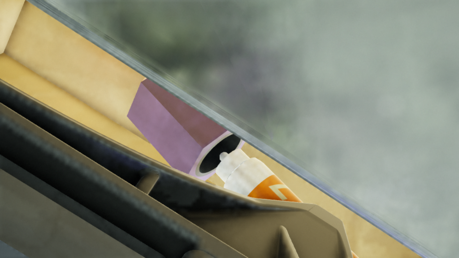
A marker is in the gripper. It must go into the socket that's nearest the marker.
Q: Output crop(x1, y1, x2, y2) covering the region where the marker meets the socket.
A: crop(170, 90, 270, 190)
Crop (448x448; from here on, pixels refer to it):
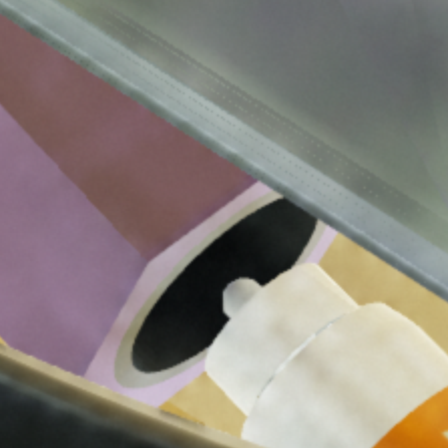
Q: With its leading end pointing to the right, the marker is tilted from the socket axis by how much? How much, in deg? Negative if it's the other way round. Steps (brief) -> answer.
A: Leading end at [229, 285]
10 mm back along its center line: [312, 370]
If it were straight, that would be at [311, 371]
The difference has a component of 1.6 px to the right
At about 12.5 px/mm, that's 1.6 / 12.5 = 0.1 mm
Its rear end leans asin(0.1 / 10) = 1° that way, so its leading end points to the left
Answer: -1
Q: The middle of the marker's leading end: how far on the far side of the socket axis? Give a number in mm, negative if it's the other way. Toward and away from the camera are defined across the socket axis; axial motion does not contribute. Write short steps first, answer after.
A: Leading end at [229, 285], socket at [226, 284]
Gap along the axis ≈ 2.0 mm
Pushed straight in, it lands at [214, 268]
Its miss has a component of 20.3 px nearer to the camera
Scale that way ≈ 3.87 px/mm
Offset = 20.3 / 3.87 = 5.2 mm
Answer: -5.2
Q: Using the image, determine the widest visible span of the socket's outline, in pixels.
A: 247 px
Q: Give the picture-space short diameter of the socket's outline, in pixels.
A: 79 px
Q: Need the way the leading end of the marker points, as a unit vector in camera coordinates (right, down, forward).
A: [-0.67, -0.66, 0.34]
